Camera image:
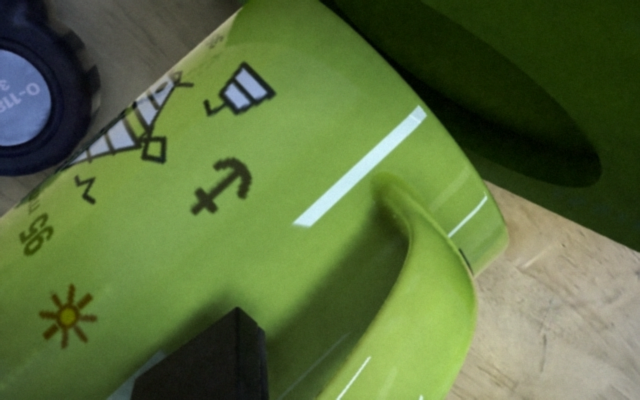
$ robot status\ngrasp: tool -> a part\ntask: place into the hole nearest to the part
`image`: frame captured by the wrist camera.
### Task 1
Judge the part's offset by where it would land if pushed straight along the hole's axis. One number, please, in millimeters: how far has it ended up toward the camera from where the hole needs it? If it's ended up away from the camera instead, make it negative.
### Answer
-4.3 mm

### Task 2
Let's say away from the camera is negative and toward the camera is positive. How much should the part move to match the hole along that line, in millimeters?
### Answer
+4.3 mm

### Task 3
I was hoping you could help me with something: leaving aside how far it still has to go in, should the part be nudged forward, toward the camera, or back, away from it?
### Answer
forward

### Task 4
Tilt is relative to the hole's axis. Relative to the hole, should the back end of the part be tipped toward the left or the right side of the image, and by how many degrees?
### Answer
Toward the right side, 13 degrees

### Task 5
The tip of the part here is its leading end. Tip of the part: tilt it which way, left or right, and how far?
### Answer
13° to the left

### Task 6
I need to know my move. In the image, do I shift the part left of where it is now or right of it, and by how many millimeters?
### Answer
Right of it, 4.1 mm

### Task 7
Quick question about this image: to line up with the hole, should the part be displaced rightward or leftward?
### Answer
It should be displaced rightward.

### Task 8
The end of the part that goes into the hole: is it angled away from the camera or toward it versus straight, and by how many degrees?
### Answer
Away from the camera, 2°

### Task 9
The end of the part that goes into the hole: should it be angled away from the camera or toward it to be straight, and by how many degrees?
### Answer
Toward the camera, 2°
